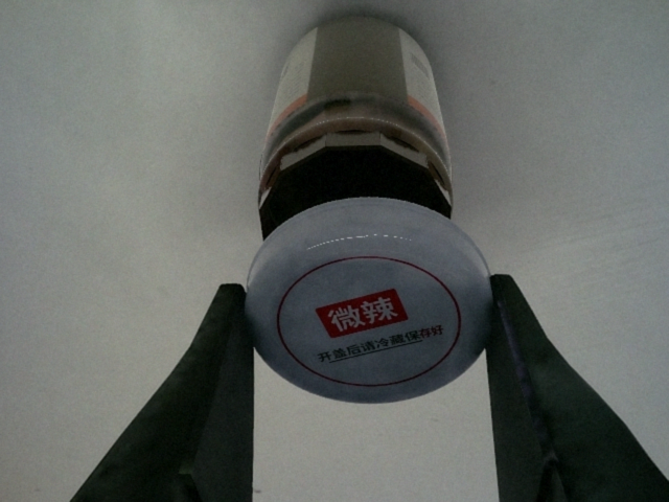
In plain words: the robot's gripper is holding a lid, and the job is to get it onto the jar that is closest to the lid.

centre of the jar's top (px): (355, 229)
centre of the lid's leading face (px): (368, 296)
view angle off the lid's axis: 43 deg
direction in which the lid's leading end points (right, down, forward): [0.04, -0.63, 0.78]
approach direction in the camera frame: [0.03, -0.61, 0.79]
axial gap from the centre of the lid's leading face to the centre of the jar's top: 2.62 cm
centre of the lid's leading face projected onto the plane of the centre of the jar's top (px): (367, 236)
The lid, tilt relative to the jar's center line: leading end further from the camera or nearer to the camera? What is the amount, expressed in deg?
nearer, 1 deg
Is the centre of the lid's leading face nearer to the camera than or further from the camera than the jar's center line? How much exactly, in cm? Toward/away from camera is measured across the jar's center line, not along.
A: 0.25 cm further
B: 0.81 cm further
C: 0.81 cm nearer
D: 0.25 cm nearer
A
